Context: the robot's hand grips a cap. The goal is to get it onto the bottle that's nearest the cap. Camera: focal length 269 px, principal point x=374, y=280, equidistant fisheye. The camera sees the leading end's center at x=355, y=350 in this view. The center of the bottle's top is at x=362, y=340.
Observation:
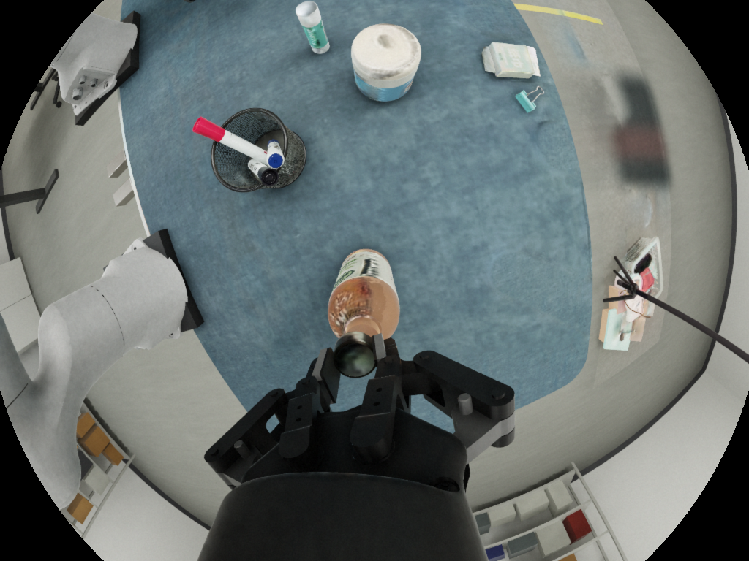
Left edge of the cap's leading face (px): x=334, y=348
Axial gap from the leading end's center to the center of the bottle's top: 11.5 mm

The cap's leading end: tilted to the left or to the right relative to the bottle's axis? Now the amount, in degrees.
Left, 3°

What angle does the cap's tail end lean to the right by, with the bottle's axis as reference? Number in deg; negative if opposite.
3

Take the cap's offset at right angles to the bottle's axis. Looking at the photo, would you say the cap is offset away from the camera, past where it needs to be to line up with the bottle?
Yes

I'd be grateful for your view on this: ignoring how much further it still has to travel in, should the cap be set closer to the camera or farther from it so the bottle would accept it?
closer
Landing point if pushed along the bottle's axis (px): x=356, y=341
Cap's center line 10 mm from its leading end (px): x=355, y=357

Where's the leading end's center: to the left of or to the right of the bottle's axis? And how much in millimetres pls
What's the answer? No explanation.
Left, 4.0 mm

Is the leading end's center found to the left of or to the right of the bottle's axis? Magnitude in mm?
Left, 4.0 mm
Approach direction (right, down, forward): [-0.01, -0.31, 0.95]
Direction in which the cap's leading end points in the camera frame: [-0.07, -0.26, 0.96]
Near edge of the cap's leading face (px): x=356, y=330
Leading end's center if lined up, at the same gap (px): x=361, y=348

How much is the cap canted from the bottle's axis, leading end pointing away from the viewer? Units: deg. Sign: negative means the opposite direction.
3
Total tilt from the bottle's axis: 5°
